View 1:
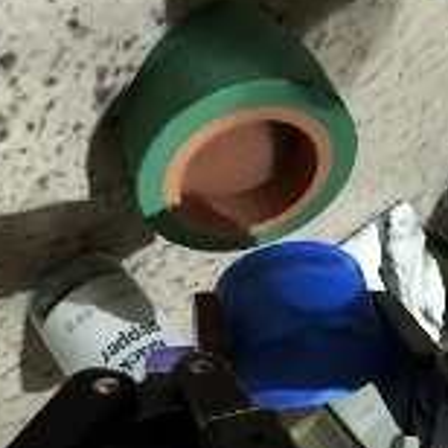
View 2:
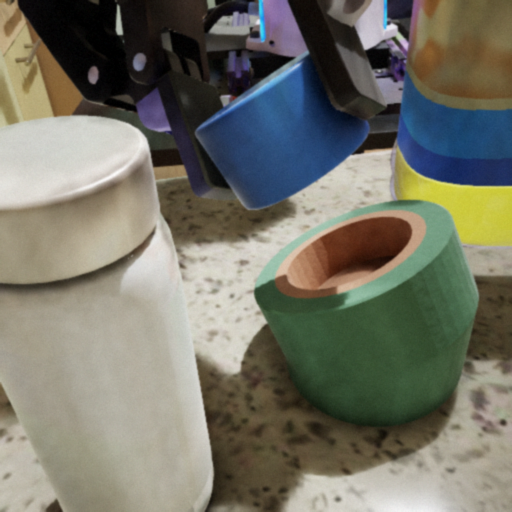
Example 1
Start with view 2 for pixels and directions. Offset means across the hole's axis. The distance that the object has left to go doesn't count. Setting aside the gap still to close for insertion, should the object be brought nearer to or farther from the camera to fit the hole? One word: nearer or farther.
farther

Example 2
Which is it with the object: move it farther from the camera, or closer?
Move it farther from the camera, 10.9 mm.

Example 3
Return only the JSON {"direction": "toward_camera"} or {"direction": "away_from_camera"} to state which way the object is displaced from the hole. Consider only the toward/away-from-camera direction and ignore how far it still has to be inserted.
{"direction": "toward_camera"}

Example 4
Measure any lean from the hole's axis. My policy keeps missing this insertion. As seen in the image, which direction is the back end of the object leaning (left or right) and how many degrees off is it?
Left, 8 degrees

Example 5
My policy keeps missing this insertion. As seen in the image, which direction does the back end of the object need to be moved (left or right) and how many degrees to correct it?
Right, 8 degrees

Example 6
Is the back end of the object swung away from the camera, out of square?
Yes

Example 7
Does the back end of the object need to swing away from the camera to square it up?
No
